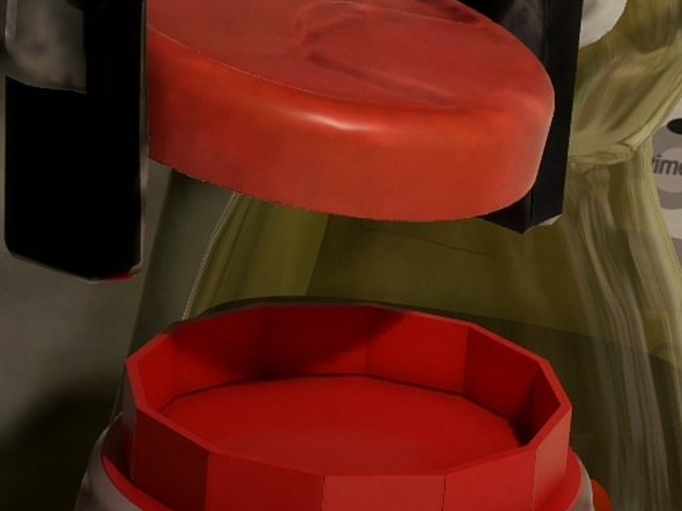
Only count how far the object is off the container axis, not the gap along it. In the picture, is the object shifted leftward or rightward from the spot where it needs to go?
It's shifted leftward.
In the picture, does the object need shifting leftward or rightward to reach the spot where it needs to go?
It needs shifting rightward.
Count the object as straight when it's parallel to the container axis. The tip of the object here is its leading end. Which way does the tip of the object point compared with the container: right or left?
Left
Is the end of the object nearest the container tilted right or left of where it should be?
left
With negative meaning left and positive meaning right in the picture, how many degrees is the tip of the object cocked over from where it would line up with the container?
-10°
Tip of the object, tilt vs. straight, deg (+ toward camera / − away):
-2°
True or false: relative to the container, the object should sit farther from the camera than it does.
False
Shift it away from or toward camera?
Toward
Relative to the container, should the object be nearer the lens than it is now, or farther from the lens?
Nearer
